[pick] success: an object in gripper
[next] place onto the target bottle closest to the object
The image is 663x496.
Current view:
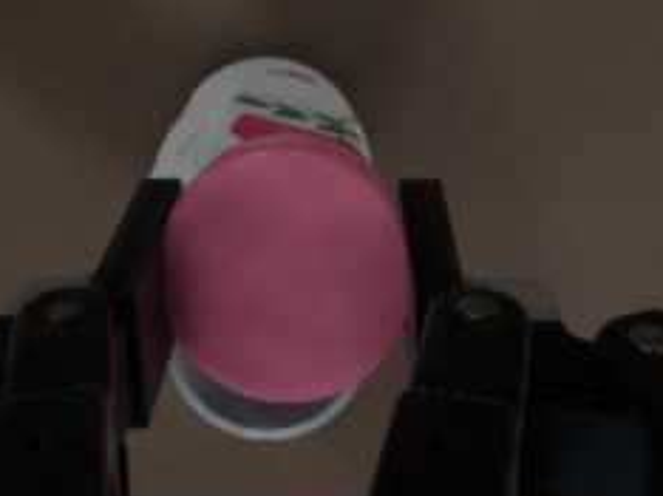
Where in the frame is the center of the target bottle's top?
(268, 339)

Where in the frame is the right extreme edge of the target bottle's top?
(373, 334)

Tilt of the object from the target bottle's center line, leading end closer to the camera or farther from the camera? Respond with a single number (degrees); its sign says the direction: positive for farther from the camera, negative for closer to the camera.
+2

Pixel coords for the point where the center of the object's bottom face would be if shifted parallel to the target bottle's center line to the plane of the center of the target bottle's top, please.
(288, 251)

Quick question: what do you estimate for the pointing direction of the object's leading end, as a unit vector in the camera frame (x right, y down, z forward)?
[0.06, -0.01, 1.00]

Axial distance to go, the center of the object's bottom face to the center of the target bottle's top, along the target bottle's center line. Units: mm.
2.4 mm

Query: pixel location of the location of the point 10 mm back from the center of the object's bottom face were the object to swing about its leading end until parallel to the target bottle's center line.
(290, 273)

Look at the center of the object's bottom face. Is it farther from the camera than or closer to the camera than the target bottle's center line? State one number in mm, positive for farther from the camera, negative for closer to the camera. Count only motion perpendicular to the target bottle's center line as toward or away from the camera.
-14.6

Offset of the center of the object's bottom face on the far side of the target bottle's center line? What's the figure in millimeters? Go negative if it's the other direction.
-14.6

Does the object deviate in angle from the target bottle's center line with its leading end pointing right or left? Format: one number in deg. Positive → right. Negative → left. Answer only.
+5

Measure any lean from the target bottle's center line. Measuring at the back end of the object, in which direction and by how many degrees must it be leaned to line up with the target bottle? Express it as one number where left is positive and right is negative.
-5°

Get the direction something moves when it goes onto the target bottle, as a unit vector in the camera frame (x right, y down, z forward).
[-0.02, -0.03, 1.00]

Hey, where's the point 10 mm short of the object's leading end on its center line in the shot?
(285, 272)

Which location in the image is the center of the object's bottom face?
(289, 255)
